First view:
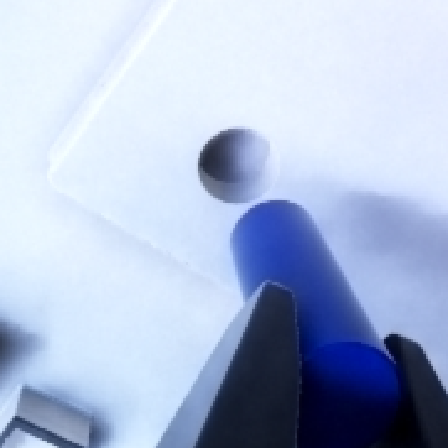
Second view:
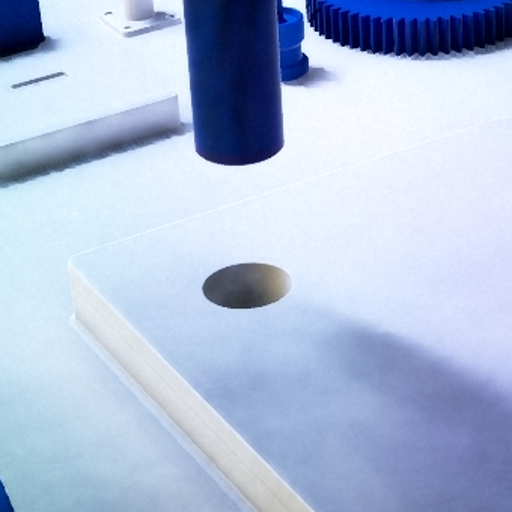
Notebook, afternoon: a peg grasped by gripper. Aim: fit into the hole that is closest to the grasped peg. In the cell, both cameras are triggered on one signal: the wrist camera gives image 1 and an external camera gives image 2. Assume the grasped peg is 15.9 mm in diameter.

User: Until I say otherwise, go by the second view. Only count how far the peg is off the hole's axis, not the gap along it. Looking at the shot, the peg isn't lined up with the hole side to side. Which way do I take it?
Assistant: Left
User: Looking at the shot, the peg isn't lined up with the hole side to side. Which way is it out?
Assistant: Right
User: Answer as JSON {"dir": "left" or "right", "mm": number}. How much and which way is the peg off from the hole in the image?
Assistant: {"dir": "right", "mm": 0.8}
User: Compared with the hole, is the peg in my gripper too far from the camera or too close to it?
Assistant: It's too close to the camera.
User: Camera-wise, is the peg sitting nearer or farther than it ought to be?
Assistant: nearer
